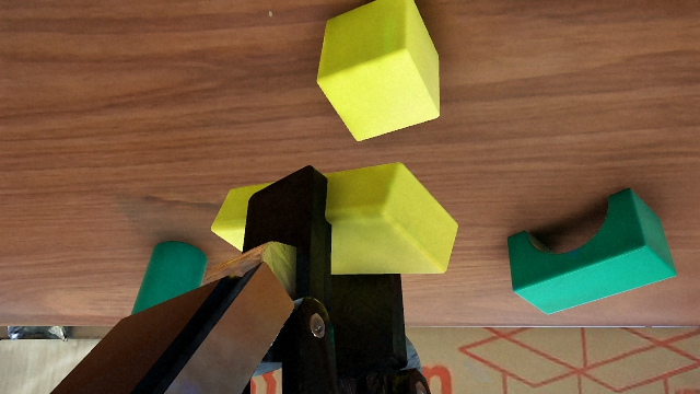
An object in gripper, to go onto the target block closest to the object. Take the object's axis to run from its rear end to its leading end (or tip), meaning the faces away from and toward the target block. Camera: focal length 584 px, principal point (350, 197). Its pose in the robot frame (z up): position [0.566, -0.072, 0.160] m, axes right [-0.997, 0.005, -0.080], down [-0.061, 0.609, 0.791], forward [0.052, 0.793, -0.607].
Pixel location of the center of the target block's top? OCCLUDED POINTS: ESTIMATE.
(379, 100)
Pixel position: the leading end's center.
(337, 204)
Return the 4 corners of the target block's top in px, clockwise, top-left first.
(313, 80), (407, 49), (442, 119), (356, 143)
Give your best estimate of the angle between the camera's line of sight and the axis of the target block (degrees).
43.1°
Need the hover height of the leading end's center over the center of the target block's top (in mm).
35.5 mm
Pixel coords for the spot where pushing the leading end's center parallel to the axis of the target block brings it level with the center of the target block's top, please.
(348, 112)
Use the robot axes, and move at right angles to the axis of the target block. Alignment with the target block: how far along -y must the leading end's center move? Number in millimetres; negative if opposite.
+5.4
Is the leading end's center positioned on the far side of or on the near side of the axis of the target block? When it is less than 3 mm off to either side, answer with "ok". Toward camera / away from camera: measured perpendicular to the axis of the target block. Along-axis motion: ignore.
far side
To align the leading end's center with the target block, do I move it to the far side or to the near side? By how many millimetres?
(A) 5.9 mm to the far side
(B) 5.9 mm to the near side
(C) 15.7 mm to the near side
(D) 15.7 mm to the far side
B
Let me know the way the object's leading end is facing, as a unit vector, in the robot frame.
[-0.20, -0.15, -0.97]
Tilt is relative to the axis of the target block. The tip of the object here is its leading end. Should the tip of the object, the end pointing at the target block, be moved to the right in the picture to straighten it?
No
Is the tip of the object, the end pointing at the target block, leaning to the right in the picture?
Yes
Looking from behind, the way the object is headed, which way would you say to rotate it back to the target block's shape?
Clockwise.
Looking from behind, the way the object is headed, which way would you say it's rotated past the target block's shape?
Counterclockwise.
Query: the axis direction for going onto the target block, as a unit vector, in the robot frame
[0.00, 0.00, -1.00]
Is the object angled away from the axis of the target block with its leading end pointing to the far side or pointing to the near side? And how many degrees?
near side, 9.2°
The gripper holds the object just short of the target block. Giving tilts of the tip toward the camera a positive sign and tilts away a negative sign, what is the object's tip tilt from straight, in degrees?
+9.2°
